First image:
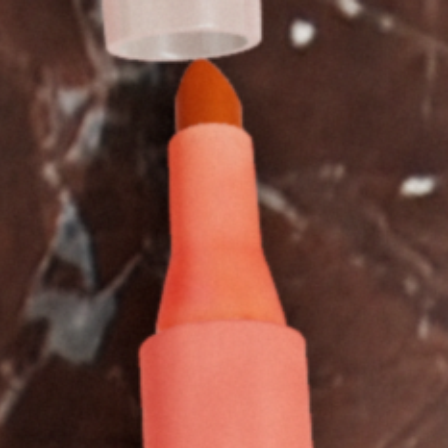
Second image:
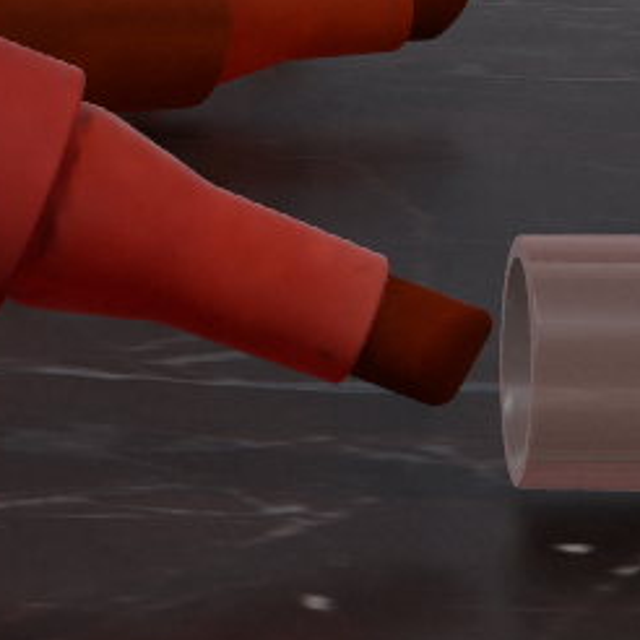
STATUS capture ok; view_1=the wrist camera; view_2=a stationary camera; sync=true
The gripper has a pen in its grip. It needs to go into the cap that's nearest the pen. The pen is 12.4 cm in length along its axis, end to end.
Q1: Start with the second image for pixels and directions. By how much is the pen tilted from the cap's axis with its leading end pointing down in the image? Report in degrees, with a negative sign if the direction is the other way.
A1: 20
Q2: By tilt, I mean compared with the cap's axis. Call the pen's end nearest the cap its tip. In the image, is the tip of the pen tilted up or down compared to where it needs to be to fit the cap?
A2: down
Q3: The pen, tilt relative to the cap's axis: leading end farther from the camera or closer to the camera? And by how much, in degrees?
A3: farther, 4 degrees
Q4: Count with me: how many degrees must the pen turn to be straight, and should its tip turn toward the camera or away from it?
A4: 4 degrees, toward the camera.
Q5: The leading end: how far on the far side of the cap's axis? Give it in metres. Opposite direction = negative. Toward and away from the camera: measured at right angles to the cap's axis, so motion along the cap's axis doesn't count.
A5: -0.0019
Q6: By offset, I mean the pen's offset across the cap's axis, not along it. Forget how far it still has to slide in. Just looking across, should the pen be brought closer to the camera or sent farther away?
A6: farther away
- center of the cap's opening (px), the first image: (183, 45)
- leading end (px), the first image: (205, 71)
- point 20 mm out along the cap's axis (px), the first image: (198, 269)
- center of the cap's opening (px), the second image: (516, 362)
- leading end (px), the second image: (478, 365)
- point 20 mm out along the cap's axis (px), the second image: (158, 360)
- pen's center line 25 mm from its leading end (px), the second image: (57, 203)
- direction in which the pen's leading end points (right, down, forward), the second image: [0.90, 0.35, 0.26]
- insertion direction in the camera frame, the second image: [0.98, 0.00, 0.20]
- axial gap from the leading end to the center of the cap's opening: 0.0024 m
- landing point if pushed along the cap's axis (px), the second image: (520, 365)
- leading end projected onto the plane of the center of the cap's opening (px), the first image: (204, 44)
